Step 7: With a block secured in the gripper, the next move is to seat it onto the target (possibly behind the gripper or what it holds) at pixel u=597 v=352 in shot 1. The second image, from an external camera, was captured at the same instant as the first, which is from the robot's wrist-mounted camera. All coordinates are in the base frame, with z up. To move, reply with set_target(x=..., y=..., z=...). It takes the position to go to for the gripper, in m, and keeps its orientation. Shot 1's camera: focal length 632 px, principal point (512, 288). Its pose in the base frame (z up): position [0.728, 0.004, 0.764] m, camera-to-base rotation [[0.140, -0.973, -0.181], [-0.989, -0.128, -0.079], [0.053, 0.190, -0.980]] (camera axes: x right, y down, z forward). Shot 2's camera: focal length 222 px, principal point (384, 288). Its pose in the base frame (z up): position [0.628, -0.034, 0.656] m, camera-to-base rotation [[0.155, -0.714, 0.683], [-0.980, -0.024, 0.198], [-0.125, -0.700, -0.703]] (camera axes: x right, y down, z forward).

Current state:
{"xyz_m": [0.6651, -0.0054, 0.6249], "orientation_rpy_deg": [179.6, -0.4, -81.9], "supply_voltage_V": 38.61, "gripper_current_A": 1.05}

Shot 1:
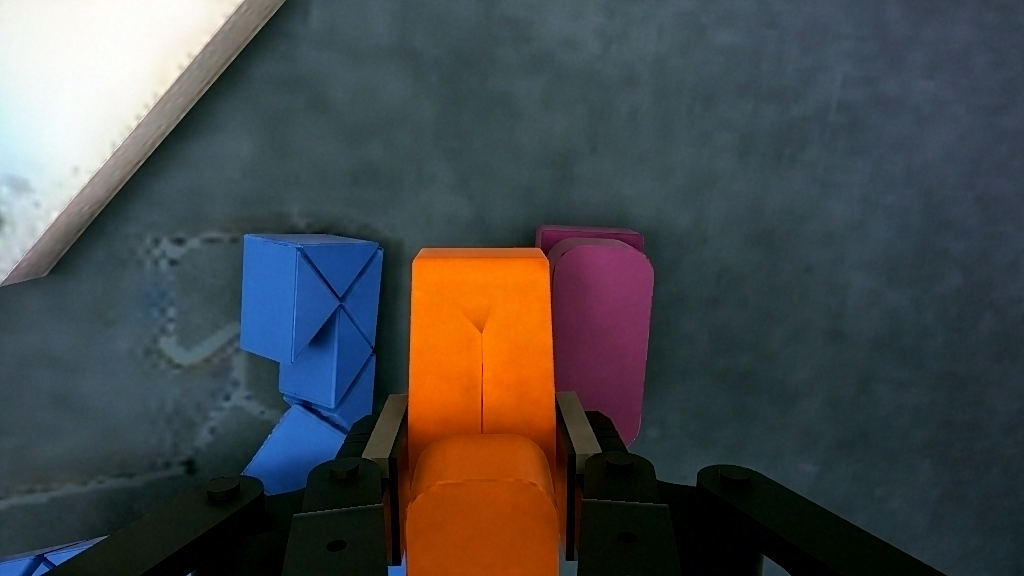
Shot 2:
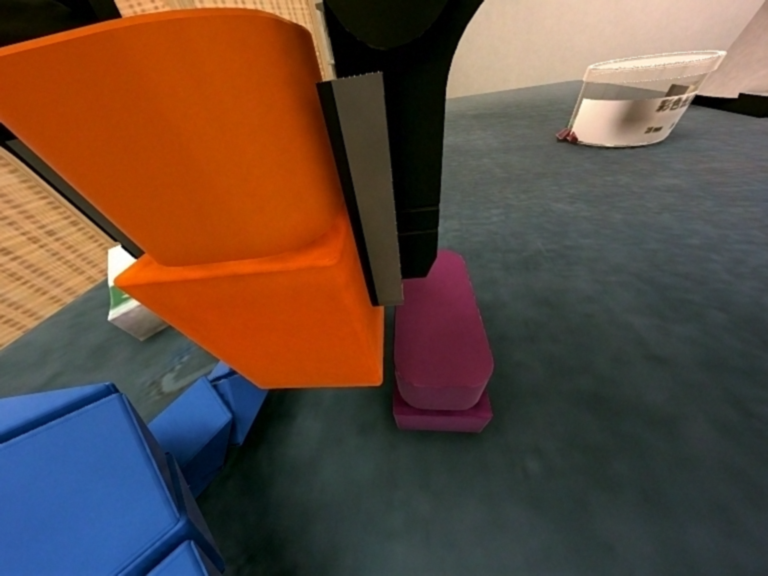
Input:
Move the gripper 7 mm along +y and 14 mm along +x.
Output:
set_target(x=0.6791, y=0.0016, z=0.6249)

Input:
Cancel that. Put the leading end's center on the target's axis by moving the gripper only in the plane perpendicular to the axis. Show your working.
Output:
Now at [0.6651, -0.0054, 0.6249]
Move by [0.0054, -0.0319, 0.0000]
x: 0.6651 + 0.0054 = 0.6705
y: -0.0054 - 0.0319 = -0.0373
z: 0.6249 + 0.0000 = 0.6249
Final answer: set_target(x=0.6705, y=-0.0373, z=0.6249)
